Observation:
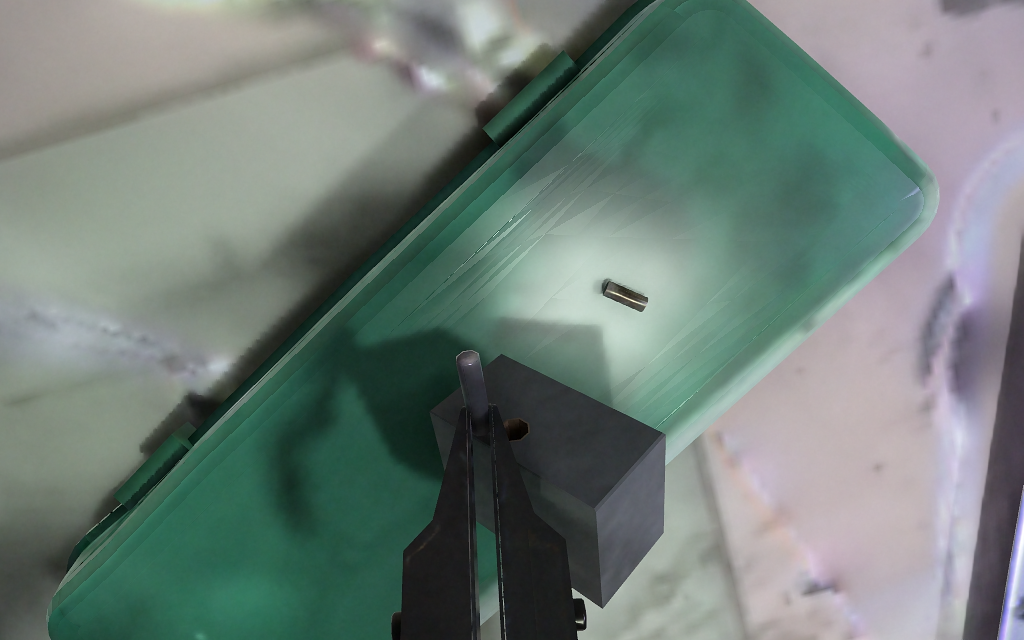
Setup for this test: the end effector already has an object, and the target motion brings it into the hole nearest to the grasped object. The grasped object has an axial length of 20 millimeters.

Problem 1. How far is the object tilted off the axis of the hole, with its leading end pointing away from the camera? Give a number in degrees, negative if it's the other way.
0

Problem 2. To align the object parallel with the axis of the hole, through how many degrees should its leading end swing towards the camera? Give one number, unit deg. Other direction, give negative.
0

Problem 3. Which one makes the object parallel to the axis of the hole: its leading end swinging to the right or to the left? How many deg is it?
0°

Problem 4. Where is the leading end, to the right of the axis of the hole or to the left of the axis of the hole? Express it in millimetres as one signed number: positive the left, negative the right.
6.7

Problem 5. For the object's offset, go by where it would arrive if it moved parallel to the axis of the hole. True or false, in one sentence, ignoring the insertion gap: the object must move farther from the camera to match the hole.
True, it must move farther from the camera.

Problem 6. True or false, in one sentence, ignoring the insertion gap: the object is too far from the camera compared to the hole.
False, it is not too far from the camera.

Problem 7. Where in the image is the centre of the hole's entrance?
[513, 429]

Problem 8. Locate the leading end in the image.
[481, 428]

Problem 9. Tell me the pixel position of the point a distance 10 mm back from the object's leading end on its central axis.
[474, 394]

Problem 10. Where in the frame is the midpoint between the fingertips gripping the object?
[479, 400]

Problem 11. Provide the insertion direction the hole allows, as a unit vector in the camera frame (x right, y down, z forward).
[0.11, 0.79, 0.60]

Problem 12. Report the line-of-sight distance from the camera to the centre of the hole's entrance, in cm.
15.7 cm

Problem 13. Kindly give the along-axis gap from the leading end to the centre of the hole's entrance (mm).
4.2

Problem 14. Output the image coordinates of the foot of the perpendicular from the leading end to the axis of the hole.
[511, 415]

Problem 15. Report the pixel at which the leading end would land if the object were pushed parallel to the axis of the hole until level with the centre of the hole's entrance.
[484, 442]
